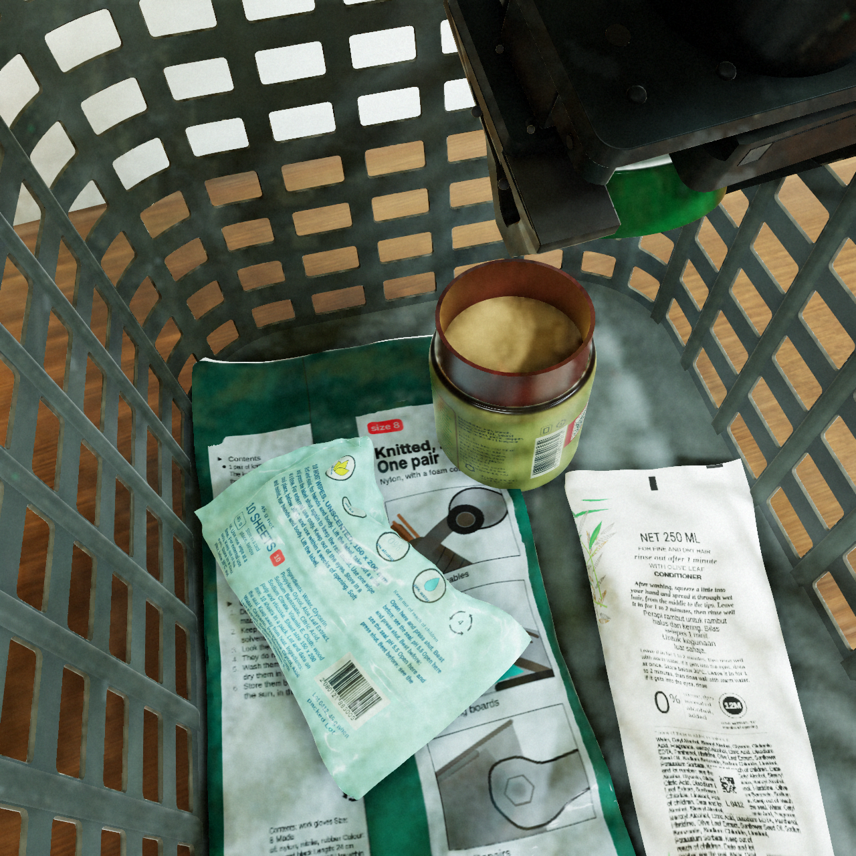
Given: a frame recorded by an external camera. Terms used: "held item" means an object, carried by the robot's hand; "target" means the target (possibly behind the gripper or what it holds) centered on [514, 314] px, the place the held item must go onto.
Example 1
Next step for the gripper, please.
Swing the object's top 7.8° to the right and 12.6° toward the viewer, pivoting on its bottom. Move the object 29 mm to the left and 12 mm toward the viewer. Then push it straight on.
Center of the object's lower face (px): (615, 188)
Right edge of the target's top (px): (596, 322)
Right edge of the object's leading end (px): (726, 182)
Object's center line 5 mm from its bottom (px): (616, 173)
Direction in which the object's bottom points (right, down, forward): [0.14, 0.74, 0.66]
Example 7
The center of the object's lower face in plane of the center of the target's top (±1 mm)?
No
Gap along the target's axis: 49 mm
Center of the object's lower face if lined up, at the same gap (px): (521, 206)
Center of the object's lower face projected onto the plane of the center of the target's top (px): (595, 297)
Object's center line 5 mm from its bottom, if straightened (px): (618, 174)
